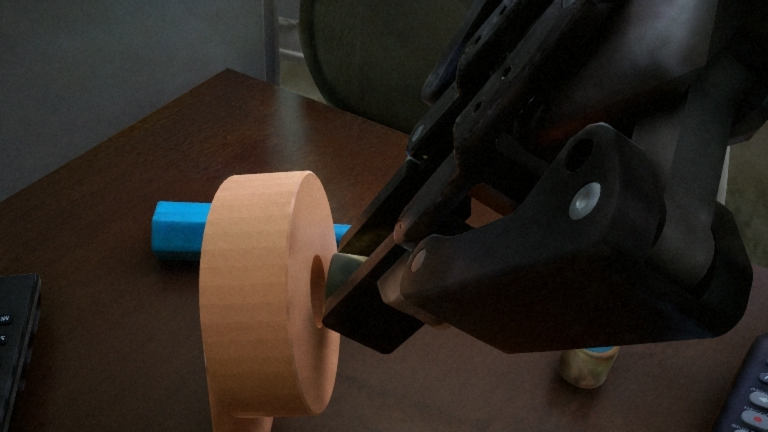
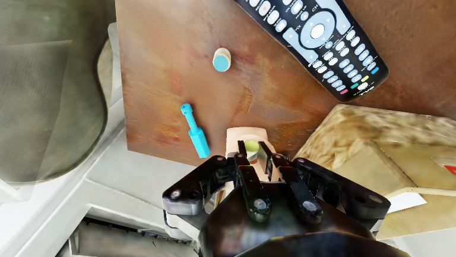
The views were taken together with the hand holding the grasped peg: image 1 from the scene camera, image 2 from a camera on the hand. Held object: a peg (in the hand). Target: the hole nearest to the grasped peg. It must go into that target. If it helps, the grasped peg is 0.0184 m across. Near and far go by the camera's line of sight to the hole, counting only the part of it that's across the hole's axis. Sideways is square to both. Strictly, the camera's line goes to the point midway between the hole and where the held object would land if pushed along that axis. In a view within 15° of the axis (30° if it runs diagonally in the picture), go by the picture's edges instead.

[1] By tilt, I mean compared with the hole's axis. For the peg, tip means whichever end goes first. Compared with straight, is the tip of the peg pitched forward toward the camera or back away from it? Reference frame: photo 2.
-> The tip is pitched forward toward the camera.
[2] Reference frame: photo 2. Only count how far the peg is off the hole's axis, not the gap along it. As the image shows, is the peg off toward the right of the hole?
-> No
